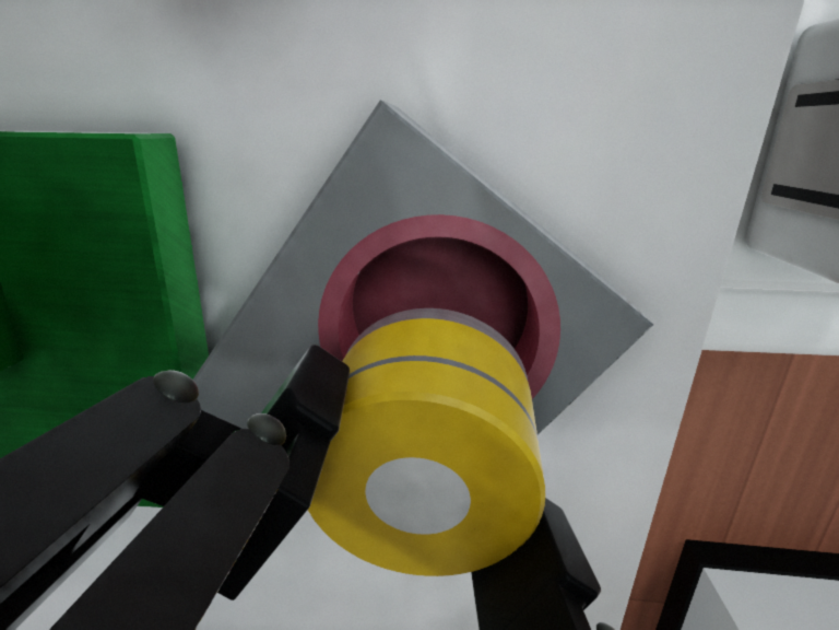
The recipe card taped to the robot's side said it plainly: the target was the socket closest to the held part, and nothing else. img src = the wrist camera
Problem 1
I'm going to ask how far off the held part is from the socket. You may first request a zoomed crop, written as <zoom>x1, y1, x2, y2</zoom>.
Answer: <zoom>230, 20, 730, 520</zoom>
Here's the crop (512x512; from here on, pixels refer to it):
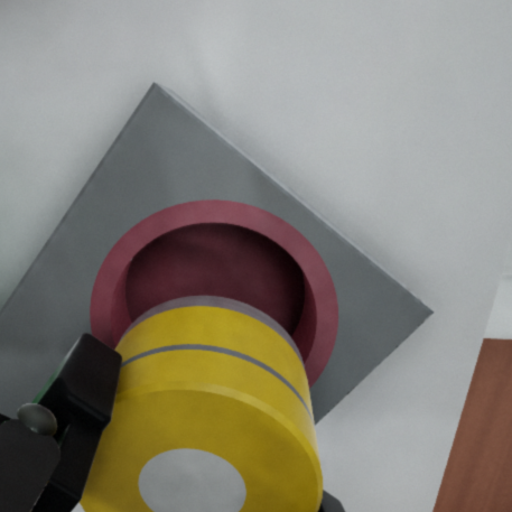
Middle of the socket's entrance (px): [212, 324]
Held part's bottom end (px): [207, 381]
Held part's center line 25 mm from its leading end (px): [193, 479]
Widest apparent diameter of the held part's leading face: 193 px
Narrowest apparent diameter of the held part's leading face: 157 px
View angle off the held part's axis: 36 degrees
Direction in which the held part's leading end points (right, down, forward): [0.11, -0.45, 0.88]
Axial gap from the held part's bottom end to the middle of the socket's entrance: 0.76 cm
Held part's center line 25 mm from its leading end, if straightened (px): [201, 465]
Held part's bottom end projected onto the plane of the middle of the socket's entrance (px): [208, 362]
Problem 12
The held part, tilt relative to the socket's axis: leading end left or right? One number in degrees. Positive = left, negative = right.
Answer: -3
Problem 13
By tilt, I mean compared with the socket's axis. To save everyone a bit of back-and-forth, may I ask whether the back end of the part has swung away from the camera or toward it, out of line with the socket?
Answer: Away
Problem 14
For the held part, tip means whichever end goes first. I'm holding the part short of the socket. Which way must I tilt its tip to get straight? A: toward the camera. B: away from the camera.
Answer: B
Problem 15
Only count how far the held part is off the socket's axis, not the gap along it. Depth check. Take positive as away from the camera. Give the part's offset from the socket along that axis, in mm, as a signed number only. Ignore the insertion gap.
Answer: +8.8
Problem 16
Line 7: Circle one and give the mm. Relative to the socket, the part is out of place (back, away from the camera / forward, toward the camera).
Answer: Back, away from the camera, 8.8 mm
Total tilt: 7 degrees
